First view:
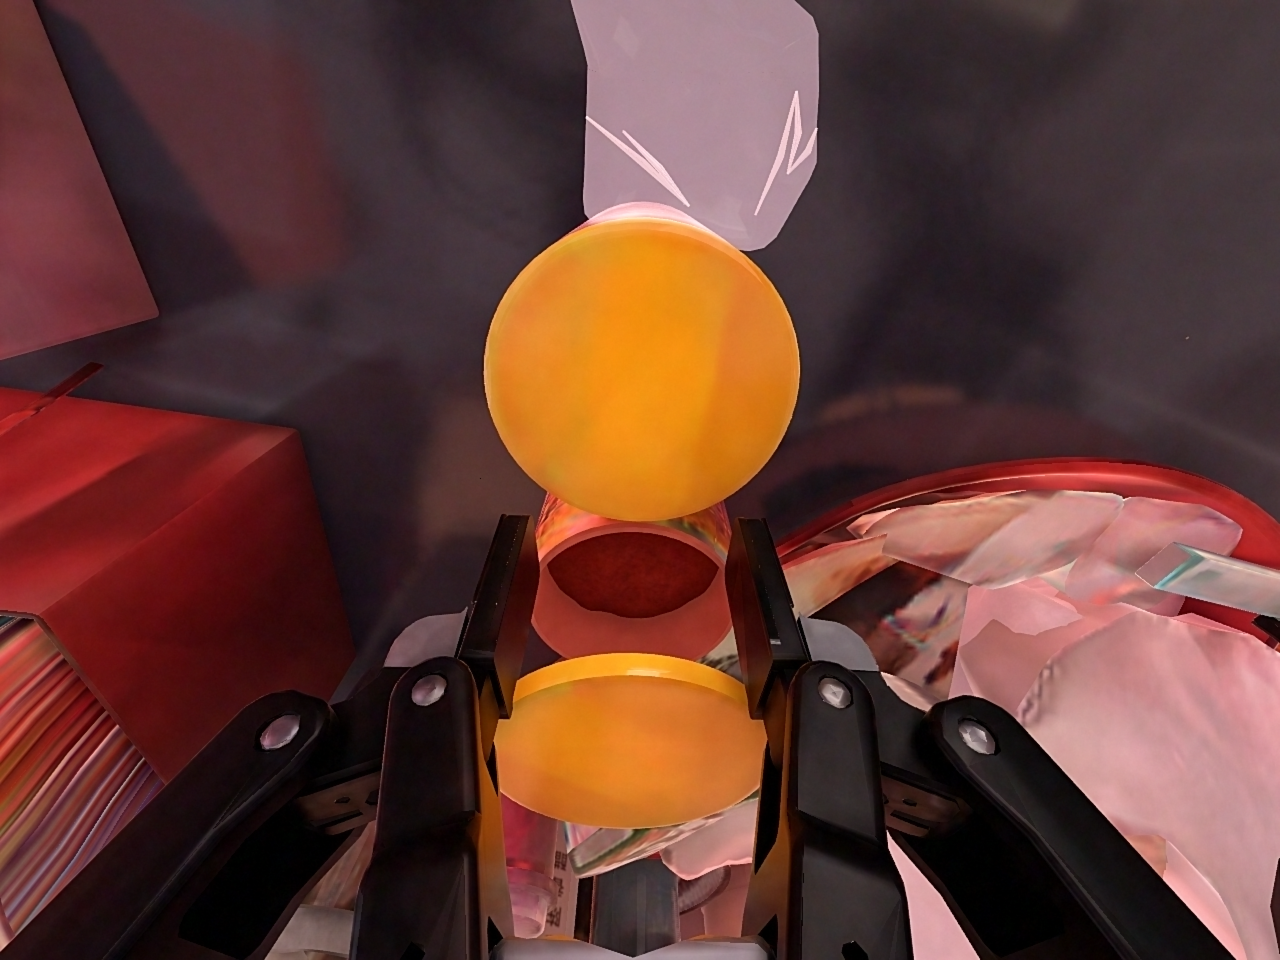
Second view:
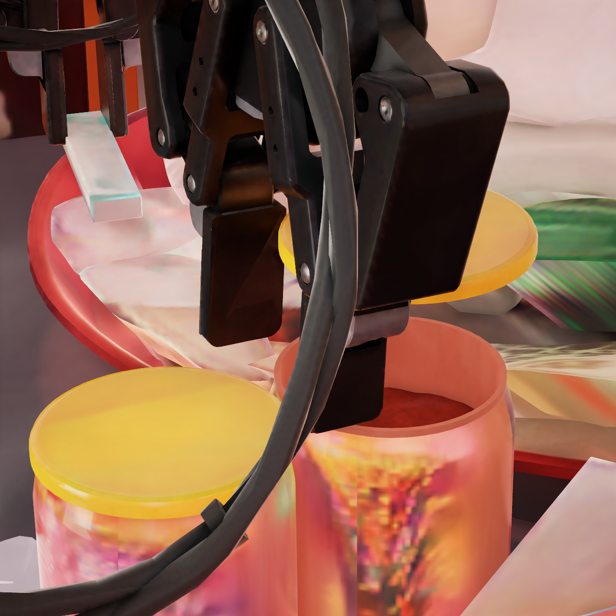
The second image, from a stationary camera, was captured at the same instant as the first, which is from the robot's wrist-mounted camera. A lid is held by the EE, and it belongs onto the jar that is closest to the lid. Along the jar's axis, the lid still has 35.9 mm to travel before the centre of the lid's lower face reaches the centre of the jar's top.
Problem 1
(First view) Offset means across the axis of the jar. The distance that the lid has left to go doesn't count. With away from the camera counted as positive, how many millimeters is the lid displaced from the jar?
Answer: 5 mm
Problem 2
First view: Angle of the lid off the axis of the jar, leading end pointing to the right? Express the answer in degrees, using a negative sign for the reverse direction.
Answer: -0.6
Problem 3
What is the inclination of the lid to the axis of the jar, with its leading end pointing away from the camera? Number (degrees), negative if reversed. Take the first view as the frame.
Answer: -0.1
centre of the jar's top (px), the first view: (632, 610)
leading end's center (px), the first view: (628, 744)
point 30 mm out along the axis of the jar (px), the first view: (630, 708)
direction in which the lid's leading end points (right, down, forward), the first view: [-0.01, -0.54, 0.84]
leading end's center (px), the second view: (407, 244)
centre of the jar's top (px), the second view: (390, 370)
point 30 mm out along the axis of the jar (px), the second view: (390, 269)
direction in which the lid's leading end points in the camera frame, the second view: [0.02, 0.89, 0.46]
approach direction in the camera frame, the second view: [0.01, 0.88, 0.47]
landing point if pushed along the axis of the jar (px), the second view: (406, 366)
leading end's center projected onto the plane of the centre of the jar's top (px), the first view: (631, 621)
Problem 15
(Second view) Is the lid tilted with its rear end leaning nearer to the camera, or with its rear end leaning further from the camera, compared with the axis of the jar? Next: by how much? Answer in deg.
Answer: further, 0.5 deg
